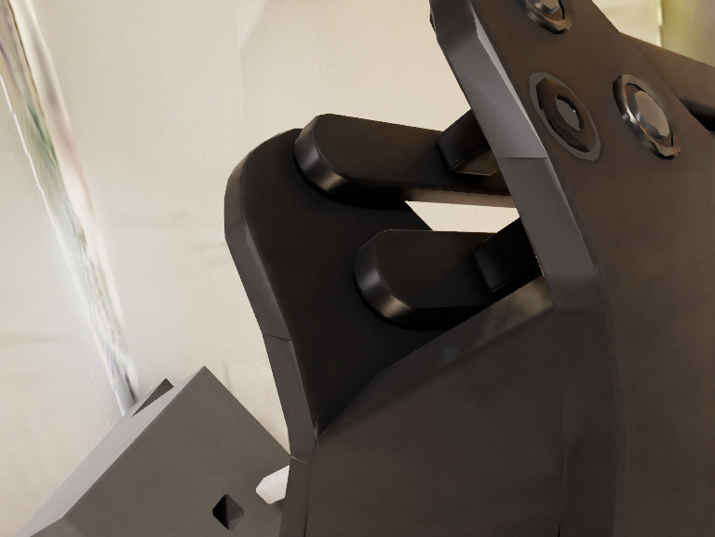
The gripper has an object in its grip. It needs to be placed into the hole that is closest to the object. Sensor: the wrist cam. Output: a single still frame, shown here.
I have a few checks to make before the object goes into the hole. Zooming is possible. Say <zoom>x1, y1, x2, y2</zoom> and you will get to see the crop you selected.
<zoom>190, 427, 300, 537</zoom>
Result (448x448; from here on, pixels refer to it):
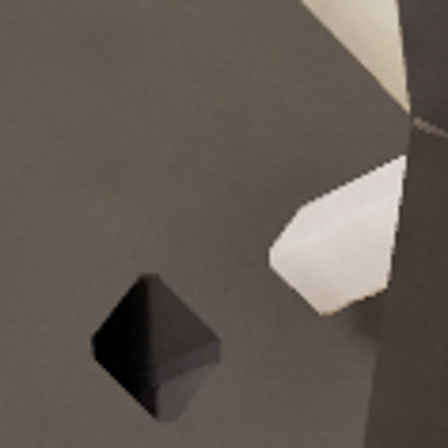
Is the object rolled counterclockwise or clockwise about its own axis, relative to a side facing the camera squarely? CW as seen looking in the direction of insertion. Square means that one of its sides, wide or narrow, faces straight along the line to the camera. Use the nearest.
counterclockwise
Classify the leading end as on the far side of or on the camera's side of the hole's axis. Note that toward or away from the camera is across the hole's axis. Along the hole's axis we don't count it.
far side
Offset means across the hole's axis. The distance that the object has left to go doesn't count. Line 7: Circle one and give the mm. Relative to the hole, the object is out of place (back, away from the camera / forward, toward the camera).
Back, away from the camera, 1.8 mm
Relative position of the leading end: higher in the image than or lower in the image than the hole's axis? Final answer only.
higher
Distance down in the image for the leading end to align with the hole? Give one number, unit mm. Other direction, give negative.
1.0
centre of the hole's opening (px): [157, 348]
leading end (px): [316, 260]
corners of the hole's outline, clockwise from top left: [147, 265], [229, 348], [167, 432], [83, 347]
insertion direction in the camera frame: [-0.59, 0.41, 0.69]
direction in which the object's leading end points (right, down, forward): [-0.56, 0.43, 0.71]
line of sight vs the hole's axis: 31°
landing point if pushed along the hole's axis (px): [175, 322]
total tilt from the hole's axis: 2°
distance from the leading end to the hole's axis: 2.1 mm
